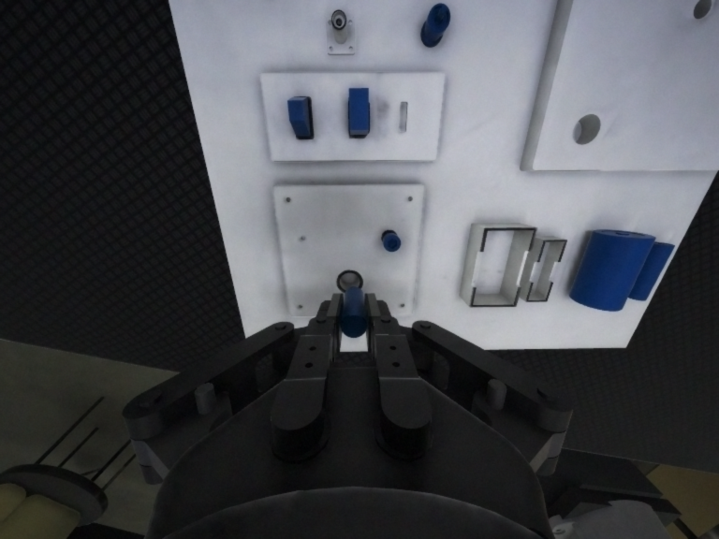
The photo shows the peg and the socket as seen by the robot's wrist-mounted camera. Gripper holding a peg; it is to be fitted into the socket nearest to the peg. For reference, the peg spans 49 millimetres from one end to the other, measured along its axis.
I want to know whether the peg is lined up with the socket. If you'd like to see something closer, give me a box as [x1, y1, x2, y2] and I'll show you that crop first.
[300, 240, 400, 340]
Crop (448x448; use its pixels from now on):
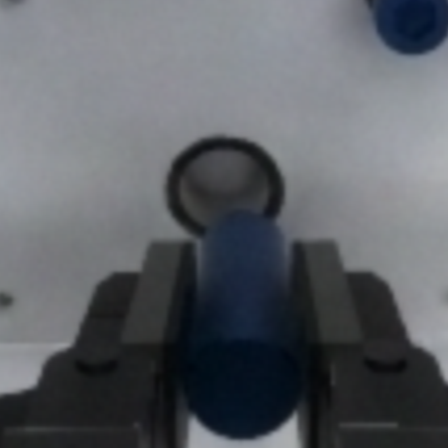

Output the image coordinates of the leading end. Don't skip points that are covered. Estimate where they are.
[243, 251]

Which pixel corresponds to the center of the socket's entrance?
[224, 191]

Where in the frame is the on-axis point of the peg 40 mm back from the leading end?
[243, 357]

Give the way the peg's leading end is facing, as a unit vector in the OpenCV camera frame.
[-0.02, -0.26, 0.97]

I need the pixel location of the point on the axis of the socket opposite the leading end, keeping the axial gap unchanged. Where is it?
[222, 223]

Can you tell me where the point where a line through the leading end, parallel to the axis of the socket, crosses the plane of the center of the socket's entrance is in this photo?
[244, 217]

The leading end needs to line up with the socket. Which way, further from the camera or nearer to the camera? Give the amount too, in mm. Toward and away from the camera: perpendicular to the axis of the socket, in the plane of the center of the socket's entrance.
Nearer, 5 mm

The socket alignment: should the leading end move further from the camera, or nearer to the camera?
Nearer

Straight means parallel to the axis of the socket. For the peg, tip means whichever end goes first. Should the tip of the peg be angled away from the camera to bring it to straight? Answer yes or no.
no

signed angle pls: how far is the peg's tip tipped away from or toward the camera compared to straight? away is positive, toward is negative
+6°
